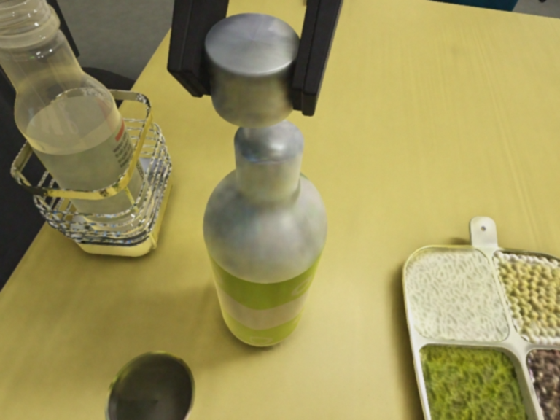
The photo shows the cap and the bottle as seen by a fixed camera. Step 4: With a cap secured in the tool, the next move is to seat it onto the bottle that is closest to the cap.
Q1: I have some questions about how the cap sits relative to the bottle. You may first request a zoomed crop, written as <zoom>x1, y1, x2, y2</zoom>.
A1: <zoom>150, 0, 340, 190</zoom>
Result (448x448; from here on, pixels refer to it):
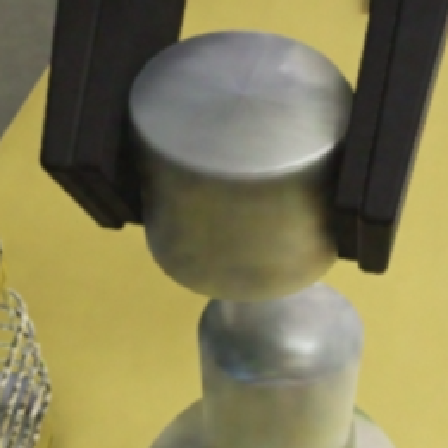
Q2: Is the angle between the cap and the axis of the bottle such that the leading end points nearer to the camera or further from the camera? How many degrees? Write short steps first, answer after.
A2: Leading end at [245, 232]
20 mm back along its center line: [242, 111]
If it were straight, that would be at [245, 104]
The difference has a component of 6.9 px nearer to the camera
At about 4.55 px/mm, that's 6.9 / 4.55 = 1.5 mm
Its upper end leans asin(1.5 / 20) = 4° that way, so its leading end points further from the camera
=> Further, 4°
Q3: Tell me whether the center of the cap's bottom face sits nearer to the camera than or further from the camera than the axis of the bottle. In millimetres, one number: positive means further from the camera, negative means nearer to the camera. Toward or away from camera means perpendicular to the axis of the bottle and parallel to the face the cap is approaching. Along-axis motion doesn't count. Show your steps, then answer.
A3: Leading end at [245, 232], bottle at [281, 330]
Gap along the axis ≈ 18.0 mm
Pushed straight on, it lands at [246, 322]
Its miss has a component of 6.8 px further from the camera
Scale that way ≈ 4.39 px/mm
Offset = 6.8 / 4.39 = 1.5 mm
=> 1.5
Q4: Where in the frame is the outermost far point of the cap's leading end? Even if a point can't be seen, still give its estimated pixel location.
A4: [248, 165]
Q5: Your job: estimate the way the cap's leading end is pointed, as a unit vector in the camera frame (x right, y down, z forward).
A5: [-0.04, 0.49, 0.87]
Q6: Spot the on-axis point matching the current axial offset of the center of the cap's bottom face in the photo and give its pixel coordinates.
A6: [285, 241]
